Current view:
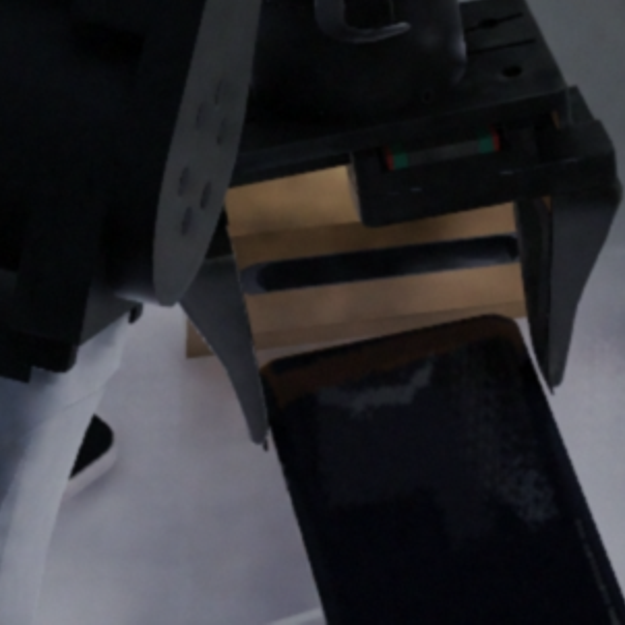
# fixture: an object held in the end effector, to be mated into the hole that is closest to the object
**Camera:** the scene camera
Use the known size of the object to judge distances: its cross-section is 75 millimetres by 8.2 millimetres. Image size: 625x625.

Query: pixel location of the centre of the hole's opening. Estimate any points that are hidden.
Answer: (389, 262)
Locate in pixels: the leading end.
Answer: (382, 341)
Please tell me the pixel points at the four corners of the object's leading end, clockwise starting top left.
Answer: (261, 357), (499, 307), (501, 326), (264, 376)
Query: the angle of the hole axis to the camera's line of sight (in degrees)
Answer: 34°
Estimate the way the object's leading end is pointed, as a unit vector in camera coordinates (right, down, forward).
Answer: [-0.15, -0.53, 0.83]
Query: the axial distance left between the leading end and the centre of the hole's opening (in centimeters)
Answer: 1.66 cm
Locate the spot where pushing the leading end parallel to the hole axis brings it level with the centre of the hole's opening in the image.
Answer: (370, 309)
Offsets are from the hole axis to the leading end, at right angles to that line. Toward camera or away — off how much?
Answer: 12.8 mm away from the camera.
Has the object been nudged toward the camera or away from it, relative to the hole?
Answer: Away from it
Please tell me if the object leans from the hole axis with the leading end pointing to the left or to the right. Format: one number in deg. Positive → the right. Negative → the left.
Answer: 1
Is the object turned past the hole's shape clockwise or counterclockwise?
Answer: counterclockwise
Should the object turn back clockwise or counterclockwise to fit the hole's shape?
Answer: clockwise
